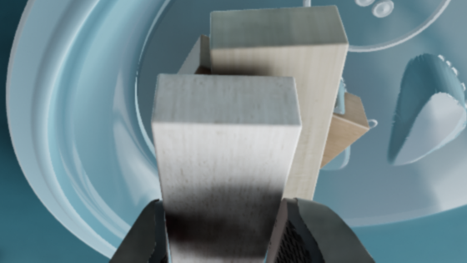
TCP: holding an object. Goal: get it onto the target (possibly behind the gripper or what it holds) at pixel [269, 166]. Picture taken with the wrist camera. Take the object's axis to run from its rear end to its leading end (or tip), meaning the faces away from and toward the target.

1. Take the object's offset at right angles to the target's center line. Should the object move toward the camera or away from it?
toward

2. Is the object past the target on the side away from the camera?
Yes

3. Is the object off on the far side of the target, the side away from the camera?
Yes

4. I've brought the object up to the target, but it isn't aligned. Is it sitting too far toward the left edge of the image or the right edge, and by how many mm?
The left edge, 14.9 mm

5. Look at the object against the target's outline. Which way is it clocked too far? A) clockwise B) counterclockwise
A
